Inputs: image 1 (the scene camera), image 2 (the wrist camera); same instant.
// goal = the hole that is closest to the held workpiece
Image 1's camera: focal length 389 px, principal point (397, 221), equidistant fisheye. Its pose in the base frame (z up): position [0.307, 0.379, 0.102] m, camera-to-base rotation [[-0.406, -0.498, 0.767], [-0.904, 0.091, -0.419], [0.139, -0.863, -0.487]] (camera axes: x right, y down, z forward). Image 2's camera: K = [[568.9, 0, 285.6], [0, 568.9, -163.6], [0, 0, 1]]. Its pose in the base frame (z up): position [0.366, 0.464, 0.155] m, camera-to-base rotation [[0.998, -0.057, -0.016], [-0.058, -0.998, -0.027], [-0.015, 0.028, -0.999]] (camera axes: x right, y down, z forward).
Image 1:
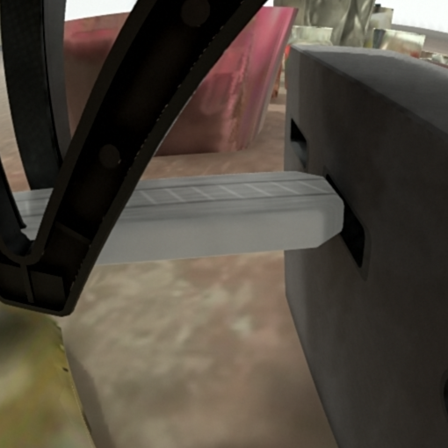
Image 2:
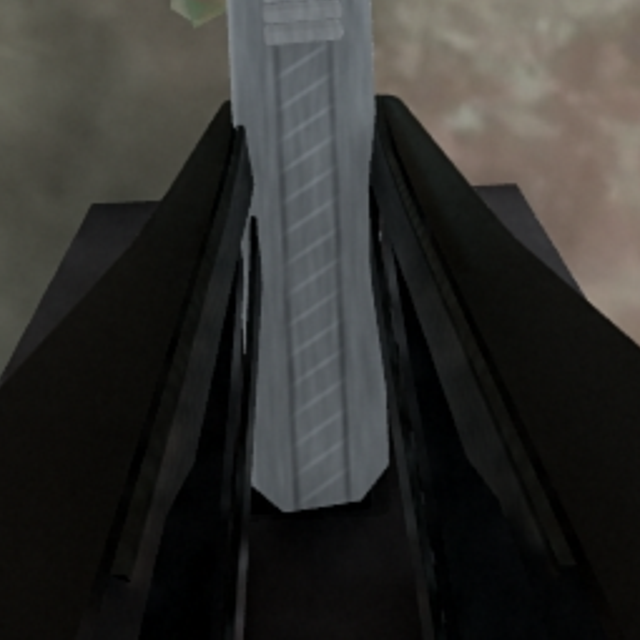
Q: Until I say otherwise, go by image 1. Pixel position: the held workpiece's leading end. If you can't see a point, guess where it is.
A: (334, 203)
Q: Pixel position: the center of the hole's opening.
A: (341, 216)
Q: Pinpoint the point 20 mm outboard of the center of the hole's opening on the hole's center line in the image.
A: (222, 227)
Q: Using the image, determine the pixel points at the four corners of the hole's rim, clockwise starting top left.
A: (326, 170), (366, 231), (361, 272), (324, 205)
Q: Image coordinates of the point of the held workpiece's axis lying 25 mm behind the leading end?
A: (188, 212)
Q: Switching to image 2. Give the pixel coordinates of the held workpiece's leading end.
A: (319, 487)
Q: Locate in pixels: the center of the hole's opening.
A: (301, 483)
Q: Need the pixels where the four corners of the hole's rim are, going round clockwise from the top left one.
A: (233, 460), (368, 454), (375, 509), (227, 515)
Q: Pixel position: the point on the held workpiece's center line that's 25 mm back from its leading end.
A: (313, 331)
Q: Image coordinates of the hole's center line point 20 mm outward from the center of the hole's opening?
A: (293, 358)
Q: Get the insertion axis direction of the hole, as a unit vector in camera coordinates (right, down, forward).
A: [0.06, 1.00, 0.03]
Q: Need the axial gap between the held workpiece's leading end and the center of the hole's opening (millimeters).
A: 0.6
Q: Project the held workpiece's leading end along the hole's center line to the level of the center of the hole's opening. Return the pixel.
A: (319, 490)
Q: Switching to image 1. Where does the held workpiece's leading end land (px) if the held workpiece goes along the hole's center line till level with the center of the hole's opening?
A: (337, 202)
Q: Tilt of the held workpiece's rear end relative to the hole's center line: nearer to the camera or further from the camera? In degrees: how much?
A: 1° further
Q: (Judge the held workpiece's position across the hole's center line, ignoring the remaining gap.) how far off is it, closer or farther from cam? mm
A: farther, 2.0 mm
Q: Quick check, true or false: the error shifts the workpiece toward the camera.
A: False
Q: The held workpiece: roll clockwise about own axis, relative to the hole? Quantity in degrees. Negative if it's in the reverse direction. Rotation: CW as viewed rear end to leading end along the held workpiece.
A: -6
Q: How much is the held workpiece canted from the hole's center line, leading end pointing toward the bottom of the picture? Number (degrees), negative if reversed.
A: 1
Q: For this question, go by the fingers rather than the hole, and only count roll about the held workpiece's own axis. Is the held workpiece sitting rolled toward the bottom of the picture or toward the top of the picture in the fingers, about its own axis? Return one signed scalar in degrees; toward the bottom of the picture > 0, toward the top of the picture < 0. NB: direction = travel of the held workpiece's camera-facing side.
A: -5
